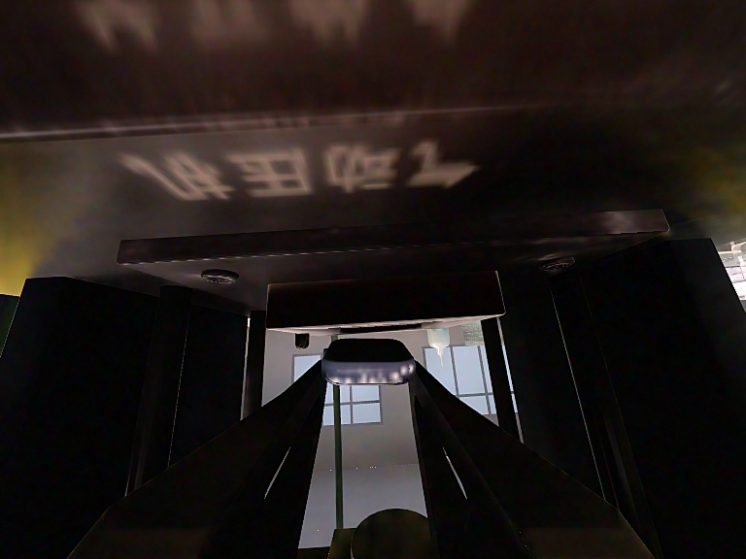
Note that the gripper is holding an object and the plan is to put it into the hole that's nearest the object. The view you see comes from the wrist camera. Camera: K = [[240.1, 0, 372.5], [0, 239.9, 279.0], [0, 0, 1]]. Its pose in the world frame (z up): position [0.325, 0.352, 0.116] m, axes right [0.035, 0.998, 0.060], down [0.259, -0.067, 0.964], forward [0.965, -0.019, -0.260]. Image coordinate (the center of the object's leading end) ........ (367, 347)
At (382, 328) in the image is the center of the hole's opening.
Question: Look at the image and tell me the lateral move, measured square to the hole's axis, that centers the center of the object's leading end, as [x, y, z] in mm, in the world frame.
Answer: [-0.1, 7.6, 0.0]
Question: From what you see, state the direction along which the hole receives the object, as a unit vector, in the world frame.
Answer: [0.00, 0.00, -1.00]
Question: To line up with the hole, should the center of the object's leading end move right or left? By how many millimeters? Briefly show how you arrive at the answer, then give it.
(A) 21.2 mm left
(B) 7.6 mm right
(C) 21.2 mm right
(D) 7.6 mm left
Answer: Leading end at (367, 347), hole at (382, 328)
Gap along the axis ≈ 8.2 mm
Pushed straight in, it lands at (366, 329)
Its miss has a component of 15.8 px left
Scale that way ≈ 2.09 px/mm
Offset = 15.8 / 2.09 = 7.6 mm
Answer: B
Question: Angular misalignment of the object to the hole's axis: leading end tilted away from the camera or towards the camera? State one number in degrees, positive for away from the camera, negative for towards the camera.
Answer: -13
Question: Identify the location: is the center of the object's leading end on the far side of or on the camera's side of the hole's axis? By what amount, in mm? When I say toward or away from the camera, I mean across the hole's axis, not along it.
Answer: Hard to tell from this view: somewhere between 25.0 mm to the camera's side and 4.0 mm to the far side. I'd look again from closer, or from another side.
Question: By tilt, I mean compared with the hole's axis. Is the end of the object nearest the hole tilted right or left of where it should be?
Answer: right
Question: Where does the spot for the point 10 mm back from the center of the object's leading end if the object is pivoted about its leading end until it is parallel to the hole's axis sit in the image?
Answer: (369, 370)
